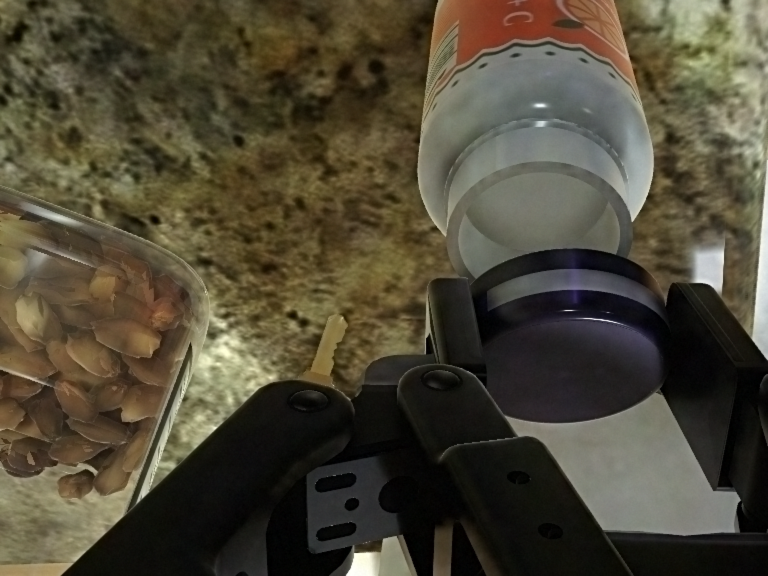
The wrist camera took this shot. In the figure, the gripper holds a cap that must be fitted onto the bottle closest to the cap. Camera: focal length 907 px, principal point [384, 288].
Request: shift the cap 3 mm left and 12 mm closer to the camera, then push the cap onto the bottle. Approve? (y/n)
No. Tilt the cap's back end 13° closer to the camera, pivoting on its leading end. Then make that move, and push it straight on.
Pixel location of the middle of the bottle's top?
[538, 240]
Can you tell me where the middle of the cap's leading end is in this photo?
[558, 311]
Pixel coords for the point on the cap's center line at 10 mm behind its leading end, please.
[562, 354]
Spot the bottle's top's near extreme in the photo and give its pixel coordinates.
[531, 160]
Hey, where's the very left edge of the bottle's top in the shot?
[446, 248]
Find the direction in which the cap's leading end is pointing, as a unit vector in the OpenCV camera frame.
[0.04, -0.79, 0.61]
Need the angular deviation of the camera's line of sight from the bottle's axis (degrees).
36
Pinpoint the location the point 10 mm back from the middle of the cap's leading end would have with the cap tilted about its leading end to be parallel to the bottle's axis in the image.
[561, 346]
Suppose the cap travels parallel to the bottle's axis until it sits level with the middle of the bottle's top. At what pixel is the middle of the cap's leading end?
[556, 287]
